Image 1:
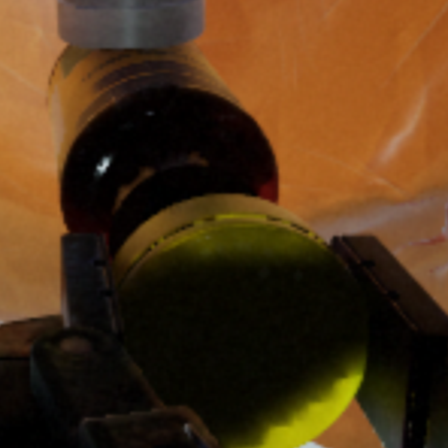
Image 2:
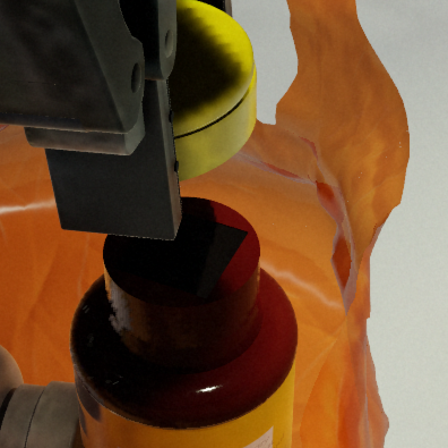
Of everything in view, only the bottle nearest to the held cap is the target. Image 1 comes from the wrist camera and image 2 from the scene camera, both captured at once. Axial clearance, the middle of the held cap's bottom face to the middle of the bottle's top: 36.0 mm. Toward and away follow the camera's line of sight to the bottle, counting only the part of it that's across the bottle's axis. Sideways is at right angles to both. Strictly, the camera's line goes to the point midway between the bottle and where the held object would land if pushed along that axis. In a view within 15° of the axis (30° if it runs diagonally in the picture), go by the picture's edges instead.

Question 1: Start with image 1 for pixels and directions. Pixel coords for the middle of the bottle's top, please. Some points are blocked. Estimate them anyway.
x=188, y=239
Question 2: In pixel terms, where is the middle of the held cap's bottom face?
x=220, y=308
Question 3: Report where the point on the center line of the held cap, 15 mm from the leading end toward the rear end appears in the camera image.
x=241, y=352
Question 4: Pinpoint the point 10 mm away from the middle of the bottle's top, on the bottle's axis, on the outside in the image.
x=197, y=262
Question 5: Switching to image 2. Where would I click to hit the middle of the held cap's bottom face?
x=151, y=116
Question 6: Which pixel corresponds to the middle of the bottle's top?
x=181, y=249
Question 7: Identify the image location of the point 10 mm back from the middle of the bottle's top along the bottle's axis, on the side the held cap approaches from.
x=180, y=214
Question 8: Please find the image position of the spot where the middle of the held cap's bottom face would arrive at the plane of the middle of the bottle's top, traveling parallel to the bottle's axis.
x=158, y=250
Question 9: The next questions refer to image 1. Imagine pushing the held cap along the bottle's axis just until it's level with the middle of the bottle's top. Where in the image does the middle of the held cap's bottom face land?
x=183, y=218
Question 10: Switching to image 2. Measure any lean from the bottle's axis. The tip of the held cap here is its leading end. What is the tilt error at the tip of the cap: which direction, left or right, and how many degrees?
Right, 4°
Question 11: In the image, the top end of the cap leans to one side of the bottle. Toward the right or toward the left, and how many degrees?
Toward the left, 4°
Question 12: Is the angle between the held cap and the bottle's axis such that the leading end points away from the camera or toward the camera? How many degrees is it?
toward, 1 degree
